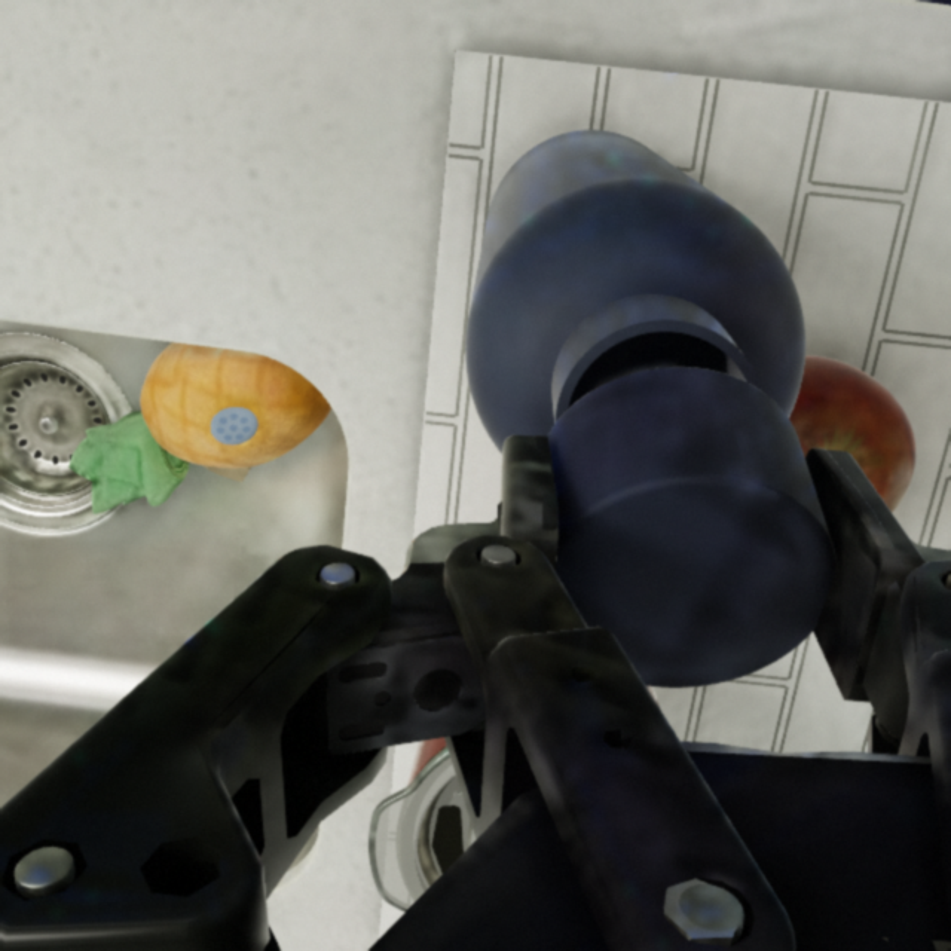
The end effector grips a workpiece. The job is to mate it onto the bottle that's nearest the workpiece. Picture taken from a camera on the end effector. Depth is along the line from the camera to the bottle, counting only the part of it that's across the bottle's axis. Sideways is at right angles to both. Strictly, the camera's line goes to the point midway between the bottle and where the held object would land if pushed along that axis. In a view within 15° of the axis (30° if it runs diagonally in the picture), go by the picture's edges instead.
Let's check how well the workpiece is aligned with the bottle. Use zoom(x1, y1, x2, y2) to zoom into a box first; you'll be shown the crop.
zoom(370, 230, 820, 680)
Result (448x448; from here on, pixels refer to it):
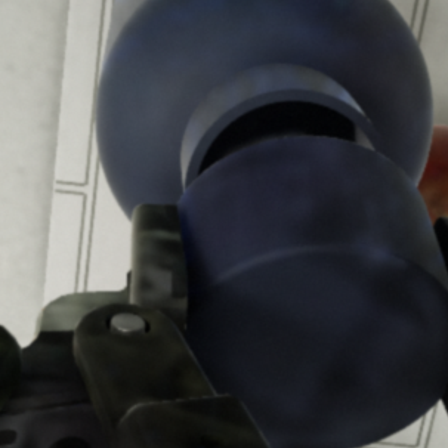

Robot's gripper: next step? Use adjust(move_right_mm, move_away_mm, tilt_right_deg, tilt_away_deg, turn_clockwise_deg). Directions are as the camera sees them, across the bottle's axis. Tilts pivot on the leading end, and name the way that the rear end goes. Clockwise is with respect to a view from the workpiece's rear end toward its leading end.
adjust(1.9, -3.0, 7, -16, 0)

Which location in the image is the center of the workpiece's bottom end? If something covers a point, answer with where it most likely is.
(295, 242)

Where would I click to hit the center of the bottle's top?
(288, 191)

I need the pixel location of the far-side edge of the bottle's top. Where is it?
(321, 281)

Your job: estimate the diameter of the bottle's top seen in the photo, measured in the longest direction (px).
211 px

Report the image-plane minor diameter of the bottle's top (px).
195 px

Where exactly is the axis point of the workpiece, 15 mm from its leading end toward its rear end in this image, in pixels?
(304, 304)

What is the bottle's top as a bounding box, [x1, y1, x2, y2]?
[185, 90, 394, 286]

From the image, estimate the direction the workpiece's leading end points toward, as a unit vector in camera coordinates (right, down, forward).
[0.04, -0.63, 0.78]

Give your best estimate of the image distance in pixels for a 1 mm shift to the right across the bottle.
5.8

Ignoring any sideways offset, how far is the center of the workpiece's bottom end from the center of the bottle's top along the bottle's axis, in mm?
15.4 mm

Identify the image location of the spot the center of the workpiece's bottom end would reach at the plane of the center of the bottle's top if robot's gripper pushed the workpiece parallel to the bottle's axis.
(283, 210)

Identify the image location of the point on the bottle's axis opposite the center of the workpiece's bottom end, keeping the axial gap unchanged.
(300, 221)

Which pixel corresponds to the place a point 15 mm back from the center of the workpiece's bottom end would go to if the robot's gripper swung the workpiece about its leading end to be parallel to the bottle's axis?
(308, 278)

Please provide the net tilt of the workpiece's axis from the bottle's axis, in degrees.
18°
